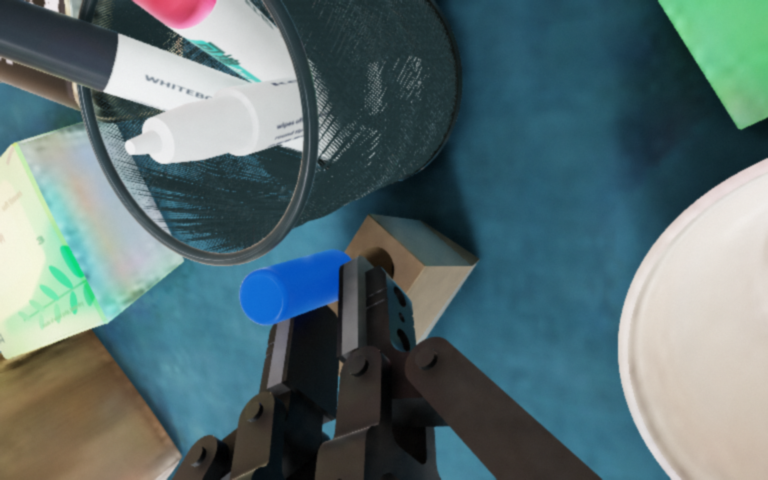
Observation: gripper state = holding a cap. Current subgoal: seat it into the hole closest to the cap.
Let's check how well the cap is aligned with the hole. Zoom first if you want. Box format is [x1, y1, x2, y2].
[180, 80, 510, 410]
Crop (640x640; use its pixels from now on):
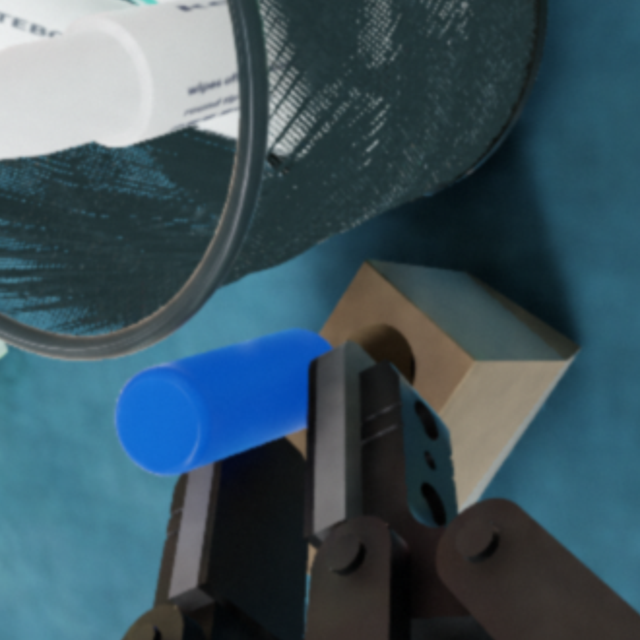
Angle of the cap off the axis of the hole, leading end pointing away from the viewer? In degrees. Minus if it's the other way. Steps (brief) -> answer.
If it were straight, the cap would be seen about 39° from end-on
It's seen about 27° from end-on
Its back end leans 39 - 27 = 12° toward the viewer, so its leading end points away from the viewer
Answer: 12
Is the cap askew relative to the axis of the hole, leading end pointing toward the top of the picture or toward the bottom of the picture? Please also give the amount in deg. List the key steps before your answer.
Leading end at [298, 377]
30 mm back along its center line: [205, 407]
If it were straight, that would be at [165, 380]
The difference has a component of 27.6 px toward the bottom of the picture
At about 7.13 px/mm, that's 27.6 / 7.13 = 3.9 mm
Its back end leans asin(3.9 / 30) = 7° that way, so its leading end points toward the top of the picture
Answer: up, 7 deg
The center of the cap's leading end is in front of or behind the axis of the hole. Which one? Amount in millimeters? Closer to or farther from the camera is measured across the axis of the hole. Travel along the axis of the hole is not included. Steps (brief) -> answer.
Leading end at [298, 377], hole at [376, 369]
Gap along the axis ≈ 26.5 mm
Pushed straight in, it lands at [388, 375]
Its miss has a component of 12.0 px toward the viewer
Scale that way ≈ 4.45 px/mm
Offset = 12.0 / 4.45 = 2.7 mm
Answer: in front, 2.7 mm
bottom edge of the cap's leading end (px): [301, 426]
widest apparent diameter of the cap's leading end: 99 px
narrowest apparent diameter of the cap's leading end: 88 px
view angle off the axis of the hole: 35 deg
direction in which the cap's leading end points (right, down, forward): [0.35, -0.08, 0.93]
